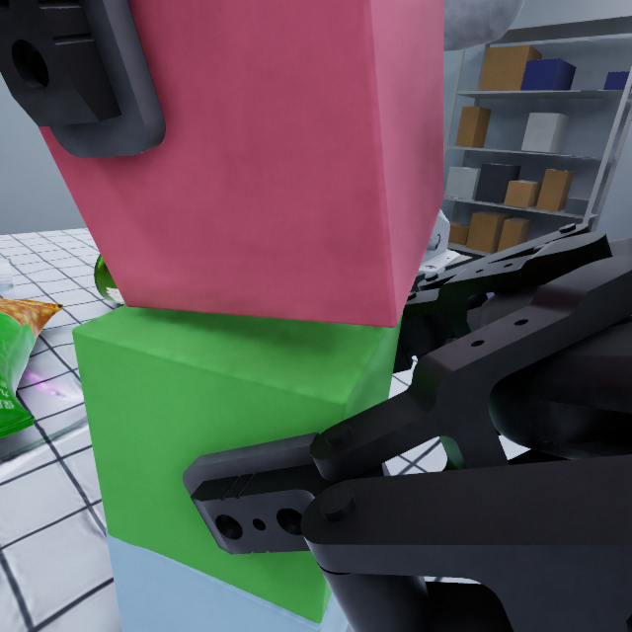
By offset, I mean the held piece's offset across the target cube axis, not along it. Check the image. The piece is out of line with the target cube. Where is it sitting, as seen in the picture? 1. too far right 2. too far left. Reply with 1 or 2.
1
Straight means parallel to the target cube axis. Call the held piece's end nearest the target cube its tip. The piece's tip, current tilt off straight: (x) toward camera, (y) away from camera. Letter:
y
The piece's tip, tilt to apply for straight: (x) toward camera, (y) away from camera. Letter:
x
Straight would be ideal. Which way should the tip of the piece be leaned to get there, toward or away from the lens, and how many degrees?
Toward the lens, 10°
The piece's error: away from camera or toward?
Away from the camera.
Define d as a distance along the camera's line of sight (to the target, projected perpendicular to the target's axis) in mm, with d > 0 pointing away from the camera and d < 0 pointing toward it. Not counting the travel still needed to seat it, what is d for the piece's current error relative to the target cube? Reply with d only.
4.9
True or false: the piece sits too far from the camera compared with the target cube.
True
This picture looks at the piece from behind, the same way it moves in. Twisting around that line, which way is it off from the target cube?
Clockwise.
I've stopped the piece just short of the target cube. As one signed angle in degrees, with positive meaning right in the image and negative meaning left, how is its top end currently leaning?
-15°
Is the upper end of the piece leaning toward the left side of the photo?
Yes
